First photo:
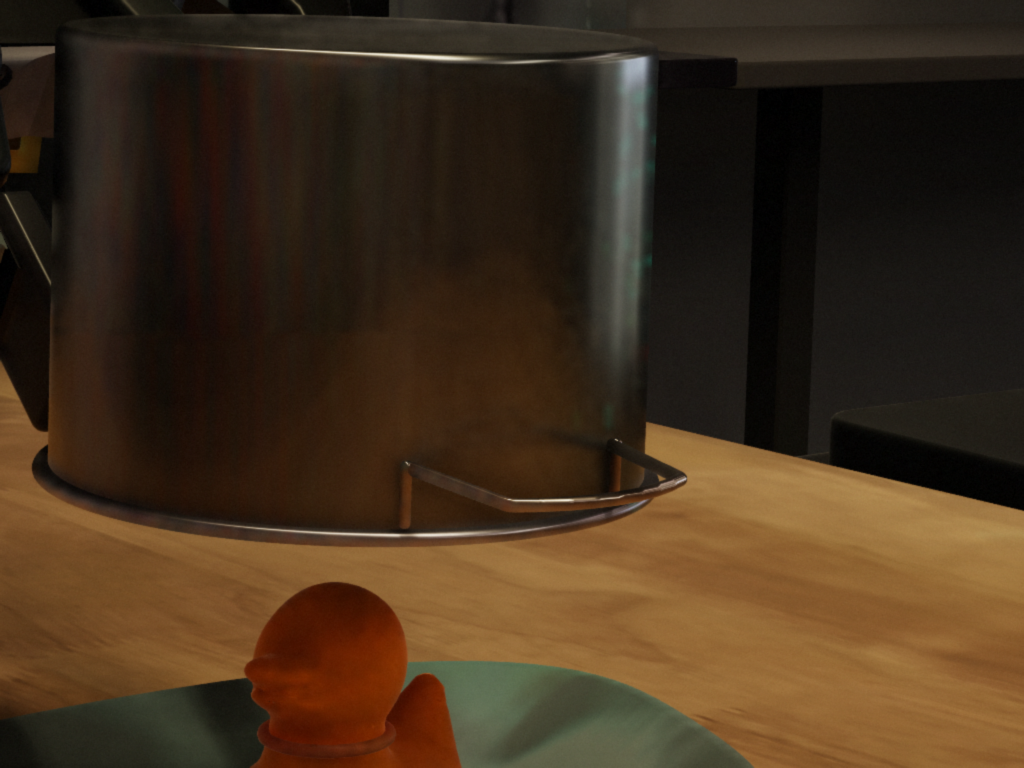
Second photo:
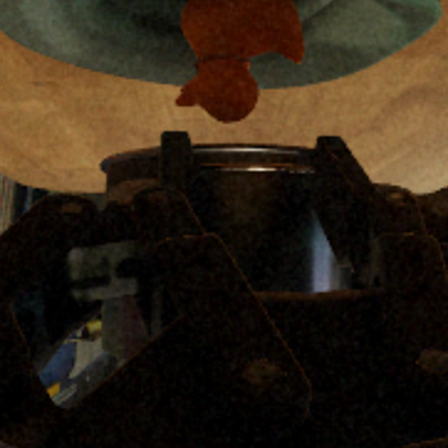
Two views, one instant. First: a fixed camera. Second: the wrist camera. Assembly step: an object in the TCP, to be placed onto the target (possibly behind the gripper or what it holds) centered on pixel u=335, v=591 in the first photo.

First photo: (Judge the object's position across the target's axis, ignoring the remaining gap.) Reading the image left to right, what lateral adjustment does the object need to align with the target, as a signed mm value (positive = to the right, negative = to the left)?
-2 mm
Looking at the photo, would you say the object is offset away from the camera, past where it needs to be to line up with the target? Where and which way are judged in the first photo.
No
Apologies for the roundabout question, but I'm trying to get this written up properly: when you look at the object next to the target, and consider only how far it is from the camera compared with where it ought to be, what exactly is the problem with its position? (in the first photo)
It's too close to the camera
